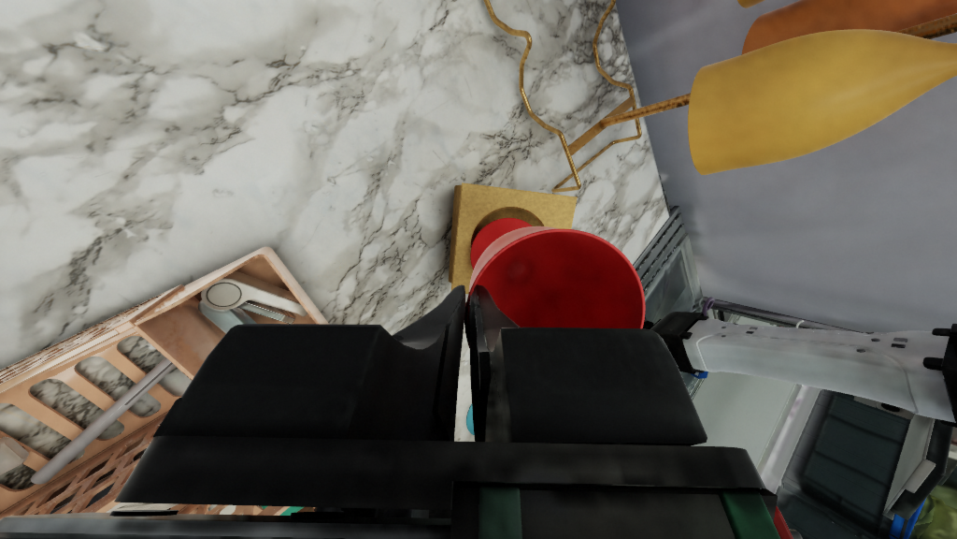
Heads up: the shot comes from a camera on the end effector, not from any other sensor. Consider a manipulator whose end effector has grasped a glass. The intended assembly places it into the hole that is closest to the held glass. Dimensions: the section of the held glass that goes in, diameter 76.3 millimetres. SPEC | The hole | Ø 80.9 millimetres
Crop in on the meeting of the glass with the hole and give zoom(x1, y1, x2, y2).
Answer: zoom(440, 190, 600, 350)
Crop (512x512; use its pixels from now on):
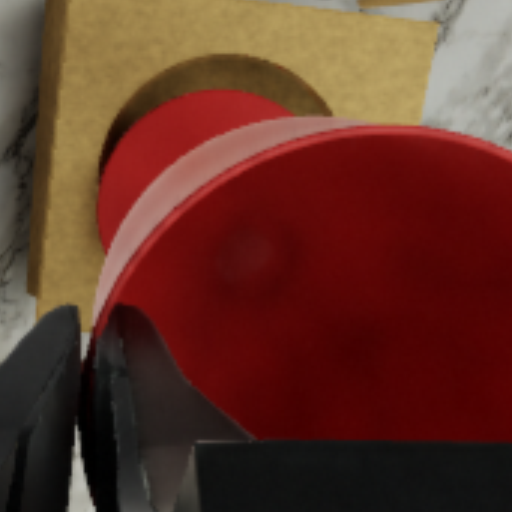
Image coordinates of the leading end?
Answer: [216, 210]
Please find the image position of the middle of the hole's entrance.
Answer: [223, 182]
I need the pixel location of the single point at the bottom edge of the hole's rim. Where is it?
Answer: [220, 304]
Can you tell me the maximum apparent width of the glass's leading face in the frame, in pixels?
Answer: 241
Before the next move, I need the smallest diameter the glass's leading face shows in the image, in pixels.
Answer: 232
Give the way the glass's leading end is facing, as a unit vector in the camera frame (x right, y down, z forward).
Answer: [-0.04, -0.23, 0.97]
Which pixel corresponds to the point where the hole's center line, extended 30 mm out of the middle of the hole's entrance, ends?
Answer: [238, 198]
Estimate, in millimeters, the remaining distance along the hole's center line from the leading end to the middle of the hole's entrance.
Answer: Can't tell exactly from nearly end-on: roughly 0 to 19 mm. A side view would help.
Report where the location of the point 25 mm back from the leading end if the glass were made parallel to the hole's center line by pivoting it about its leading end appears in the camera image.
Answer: [227, 225]
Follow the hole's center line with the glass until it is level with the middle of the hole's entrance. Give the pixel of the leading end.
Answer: [215, 208]
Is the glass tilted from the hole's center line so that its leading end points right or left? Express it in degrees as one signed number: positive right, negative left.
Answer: 0
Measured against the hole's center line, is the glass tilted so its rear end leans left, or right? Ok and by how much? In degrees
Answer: 0°
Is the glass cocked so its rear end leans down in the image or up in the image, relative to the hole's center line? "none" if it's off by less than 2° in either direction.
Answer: none
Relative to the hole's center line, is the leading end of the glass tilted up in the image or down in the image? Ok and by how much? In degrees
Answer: 0°
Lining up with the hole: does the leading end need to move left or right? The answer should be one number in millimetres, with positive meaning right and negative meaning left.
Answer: 2.5
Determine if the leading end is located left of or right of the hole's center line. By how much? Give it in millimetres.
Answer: 2.5 mm left
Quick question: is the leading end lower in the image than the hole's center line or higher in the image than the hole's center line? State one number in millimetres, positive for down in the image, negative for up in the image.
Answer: 8.3
